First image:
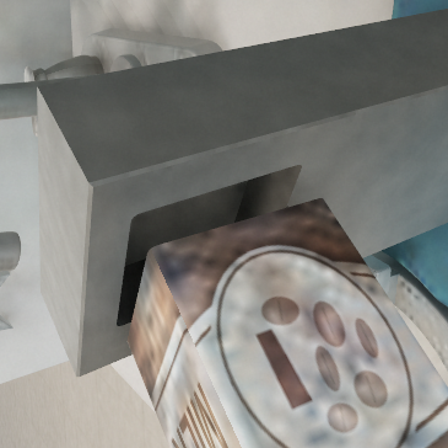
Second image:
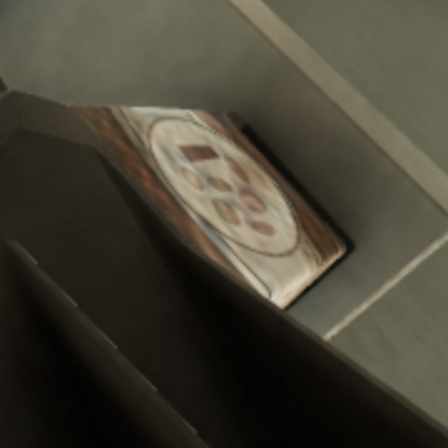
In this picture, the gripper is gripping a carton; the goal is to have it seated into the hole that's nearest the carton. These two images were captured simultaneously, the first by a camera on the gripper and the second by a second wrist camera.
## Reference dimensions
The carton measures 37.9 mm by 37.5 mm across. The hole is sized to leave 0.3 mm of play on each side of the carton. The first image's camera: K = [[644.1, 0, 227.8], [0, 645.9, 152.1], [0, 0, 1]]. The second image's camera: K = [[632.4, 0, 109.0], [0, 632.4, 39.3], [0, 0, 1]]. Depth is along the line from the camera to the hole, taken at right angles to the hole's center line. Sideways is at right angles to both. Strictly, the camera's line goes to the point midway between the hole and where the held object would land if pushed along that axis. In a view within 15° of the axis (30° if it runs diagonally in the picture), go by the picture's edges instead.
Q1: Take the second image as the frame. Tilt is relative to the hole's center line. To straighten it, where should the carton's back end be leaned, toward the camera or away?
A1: It should be leaned away from the camera.
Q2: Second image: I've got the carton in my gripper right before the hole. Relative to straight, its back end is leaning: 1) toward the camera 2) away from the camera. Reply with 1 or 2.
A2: 1
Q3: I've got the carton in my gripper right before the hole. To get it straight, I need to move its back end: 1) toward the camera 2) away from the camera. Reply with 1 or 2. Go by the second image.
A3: 2
